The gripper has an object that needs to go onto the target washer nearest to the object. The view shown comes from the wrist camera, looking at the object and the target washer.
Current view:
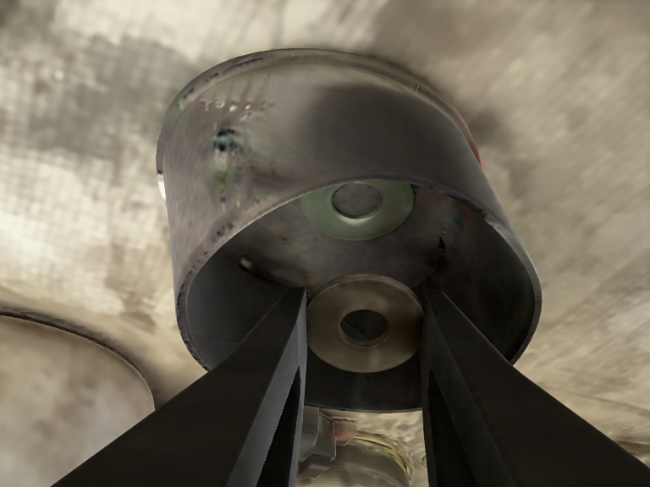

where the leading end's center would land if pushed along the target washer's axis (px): [359, 202]
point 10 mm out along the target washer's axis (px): [359, 233]
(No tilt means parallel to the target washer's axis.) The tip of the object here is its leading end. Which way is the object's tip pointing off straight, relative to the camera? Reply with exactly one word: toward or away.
away
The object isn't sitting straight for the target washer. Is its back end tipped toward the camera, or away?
Toward
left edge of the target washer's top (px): [300, 204]
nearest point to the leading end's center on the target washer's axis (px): [361, 321]
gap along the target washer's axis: 0.0333 m
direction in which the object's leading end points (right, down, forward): [0.05, -0.56, 0.83]
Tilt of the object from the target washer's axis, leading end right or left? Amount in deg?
right, 1 degree
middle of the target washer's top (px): [358, 202]
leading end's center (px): [364, 321]
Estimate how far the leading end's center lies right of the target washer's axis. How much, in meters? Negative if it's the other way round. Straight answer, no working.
0.0004
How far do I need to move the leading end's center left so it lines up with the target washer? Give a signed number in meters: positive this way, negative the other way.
0.0004
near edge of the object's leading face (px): [362, 272]
